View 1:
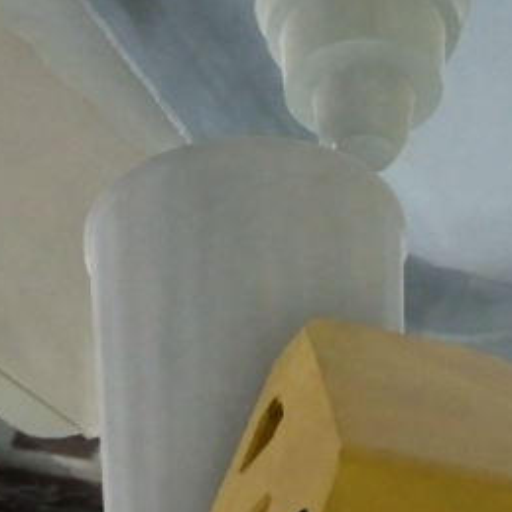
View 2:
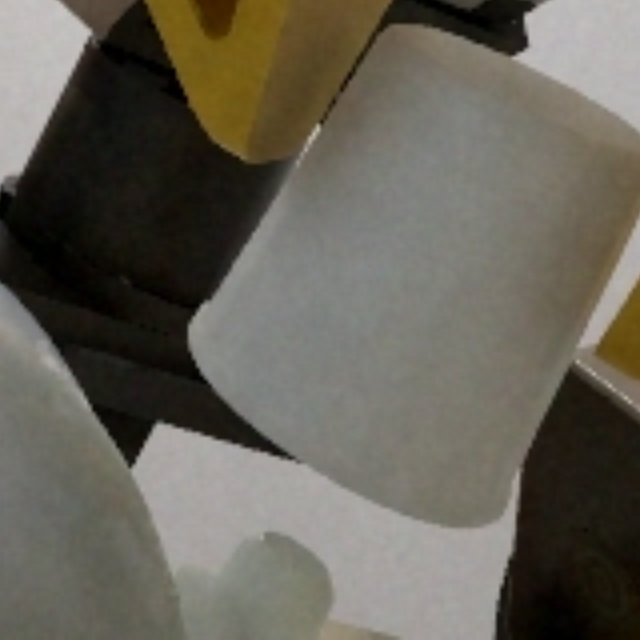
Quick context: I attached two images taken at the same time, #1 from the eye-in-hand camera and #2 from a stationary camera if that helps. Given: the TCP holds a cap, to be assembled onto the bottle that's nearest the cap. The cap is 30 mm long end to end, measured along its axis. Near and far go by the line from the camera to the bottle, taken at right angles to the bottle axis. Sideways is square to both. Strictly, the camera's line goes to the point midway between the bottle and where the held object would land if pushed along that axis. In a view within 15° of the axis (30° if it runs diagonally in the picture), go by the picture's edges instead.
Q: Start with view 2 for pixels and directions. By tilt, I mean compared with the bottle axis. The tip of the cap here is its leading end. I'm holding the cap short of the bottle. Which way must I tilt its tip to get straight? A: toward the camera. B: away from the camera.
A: A
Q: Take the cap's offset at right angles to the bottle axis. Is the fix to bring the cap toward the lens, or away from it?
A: Toward the lens, 8.8 mm.
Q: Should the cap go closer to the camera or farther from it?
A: Closer
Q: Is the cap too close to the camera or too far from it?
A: Too far
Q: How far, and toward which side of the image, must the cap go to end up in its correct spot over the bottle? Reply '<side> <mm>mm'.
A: right 1.9mm
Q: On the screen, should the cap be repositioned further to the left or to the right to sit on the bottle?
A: It should be repositioned further to the right.
